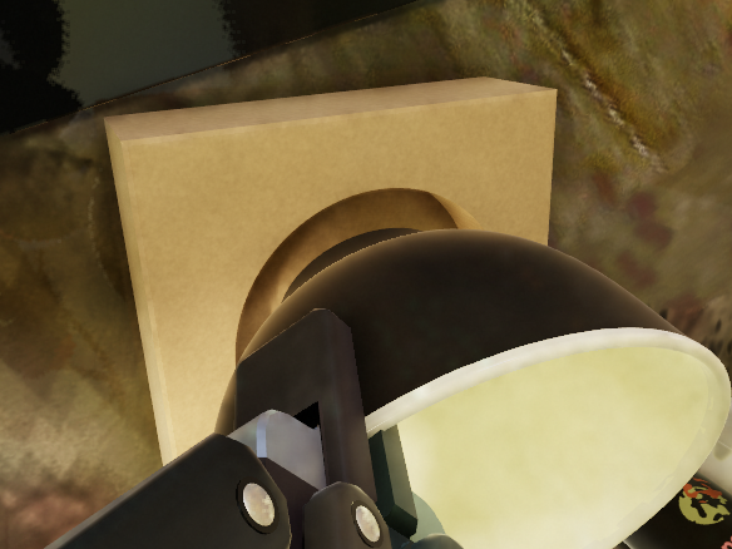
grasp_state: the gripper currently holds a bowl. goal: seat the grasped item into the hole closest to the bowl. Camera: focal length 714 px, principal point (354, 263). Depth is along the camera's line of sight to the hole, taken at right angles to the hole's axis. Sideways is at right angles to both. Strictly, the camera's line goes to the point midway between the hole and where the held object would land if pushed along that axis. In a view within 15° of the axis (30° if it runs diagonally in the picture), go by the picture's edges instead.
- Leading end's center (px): (369, 302)
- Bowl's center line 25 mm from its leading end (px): (405, 372)
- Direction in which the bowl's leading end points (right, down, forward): [-0.33, -0.65, 0.68]
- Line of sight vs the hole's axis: 36°
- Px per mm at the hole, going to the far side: 2.7
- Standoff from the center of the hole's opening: 14.9 mm
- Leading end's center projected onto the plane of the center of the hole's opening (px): (347, 283)
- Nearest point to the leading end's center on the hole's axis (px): (404, 355)
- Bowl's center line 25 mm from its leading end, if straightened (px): (414, 340)

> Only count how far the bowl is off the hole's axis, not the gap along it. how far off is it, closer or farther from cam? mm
closer, 20.8 mm

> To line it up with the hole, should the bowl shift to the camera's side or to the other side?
the other side

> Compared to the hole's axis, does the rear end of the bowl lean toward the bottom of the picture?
Yes

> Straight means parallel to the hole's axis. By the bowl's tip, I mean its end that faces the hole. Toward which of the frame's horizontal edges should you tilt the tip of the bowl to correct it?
Toward the bottom edge

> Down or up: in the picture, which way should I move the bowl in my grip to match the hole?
down

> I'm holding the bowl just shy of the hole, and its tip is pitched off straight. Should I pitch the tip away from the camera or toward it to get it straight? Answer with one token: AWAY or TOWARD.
AWAY
